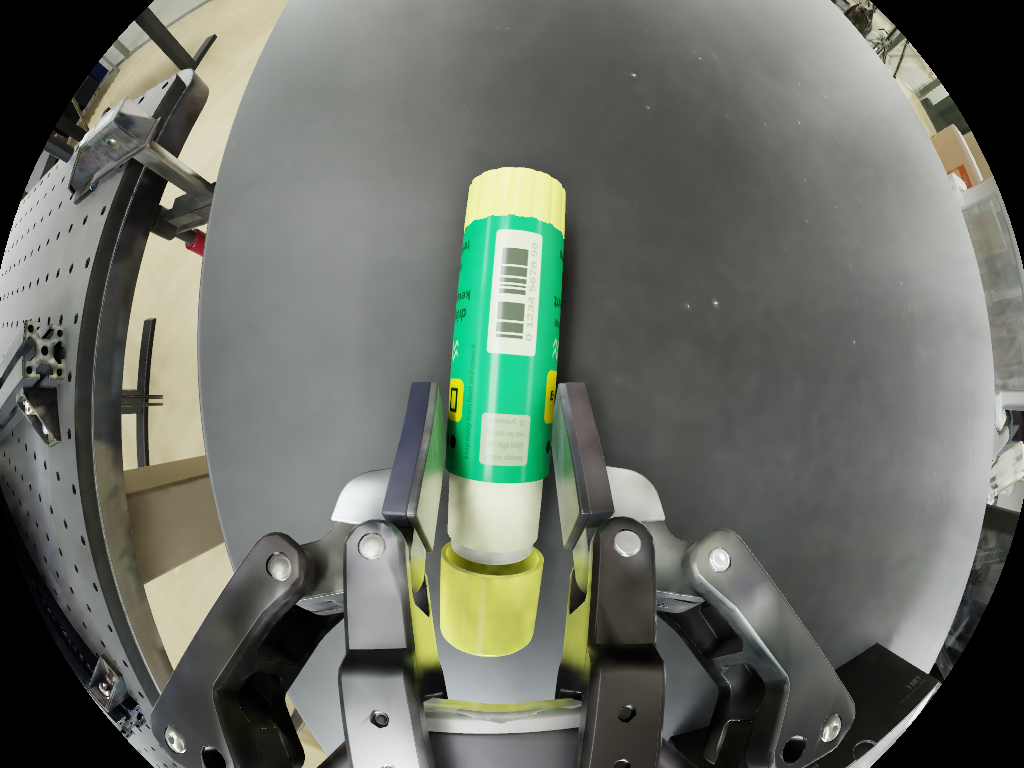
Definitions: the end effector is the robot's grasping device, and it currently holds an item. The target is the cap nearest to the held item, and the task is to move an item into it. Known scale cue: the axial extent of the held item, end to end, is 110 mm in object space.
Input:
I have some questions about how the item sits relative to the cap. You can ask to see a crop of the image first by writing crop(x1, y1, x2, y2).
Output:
crop(260, 230, 700, 670)
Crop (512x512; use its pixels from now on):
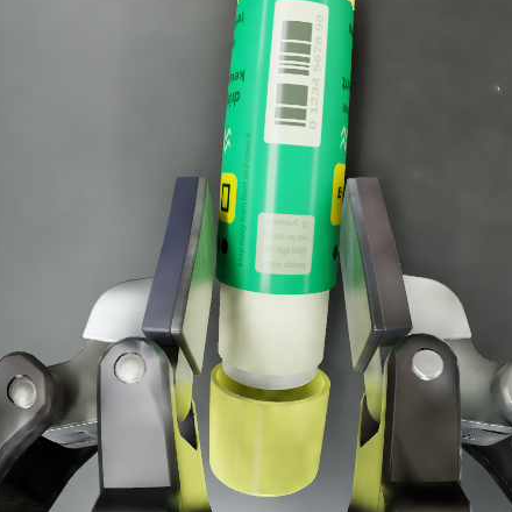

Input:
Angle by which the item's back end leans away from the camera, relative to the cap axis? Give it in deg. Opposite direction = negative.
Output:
-2

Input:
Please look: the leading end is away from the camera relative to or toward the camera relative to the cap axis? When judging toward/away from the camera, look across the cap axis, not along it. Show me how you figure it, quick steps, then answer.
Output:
Leading end at (269, 368), cap at (270, 377)
Gap along the axis ≈ 1.3 mm
Pushed straight in, it lands at (269, 373)
Its miss has a component of 3.9 px away from the camera
Scale that way ≈ 1.55 px/mm
Offset = 3.9 / 1.55 = 2.5 mm
Answer: away

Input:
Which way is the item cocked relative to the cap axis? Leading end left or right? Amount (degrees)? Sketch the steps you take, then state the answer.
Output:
Leading end at (269, 368)
50 mm back along its center line: (282, 177)
If it were straight, that would be at (285, 178)
The difference has a component of 2.5 px left
At about 4.08 px/mm, that's 2.5 / 4.08 = 0.6 mm
Its back end leans asin(0.6 / 50) = 1° that way, so its leading end points right
Answer: right, 1 deg

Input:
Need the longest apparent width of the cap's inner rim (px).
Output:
107 px

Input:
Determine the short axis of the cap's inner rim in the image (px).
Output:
43 px

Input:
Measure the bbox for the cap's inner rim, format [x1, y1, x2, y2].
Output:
[216, 357, 323, 402]

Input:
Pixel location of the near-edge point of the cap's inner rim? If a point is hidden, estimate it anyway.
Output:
(268, 401)

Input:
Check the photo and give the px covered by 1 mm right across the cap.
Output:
3.9

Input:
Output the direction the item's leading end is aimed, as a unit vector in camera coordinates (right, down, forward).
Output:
[-0.07, 1.00, 0.00]

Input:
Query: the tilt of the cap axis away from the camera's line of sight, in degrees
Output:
65 deg

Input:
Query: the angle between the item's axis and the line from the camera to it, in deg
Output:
64 deg

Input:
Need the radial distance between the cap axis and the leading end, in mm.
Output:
2.5 mm
